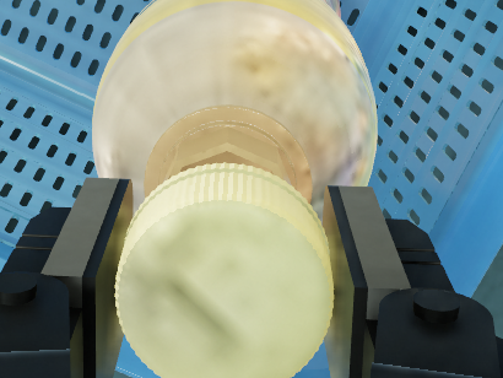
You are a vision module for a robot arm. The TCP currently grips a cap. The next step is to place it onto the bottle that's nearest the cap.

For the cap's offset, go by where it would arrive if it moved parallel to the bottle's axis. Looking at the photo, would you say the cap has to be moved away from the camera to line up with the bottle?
Yes
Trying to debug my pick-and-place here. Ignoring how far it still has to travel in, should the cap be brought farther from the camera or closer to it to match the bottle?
Farther
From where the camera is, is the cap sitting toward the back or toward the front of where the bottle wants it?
front
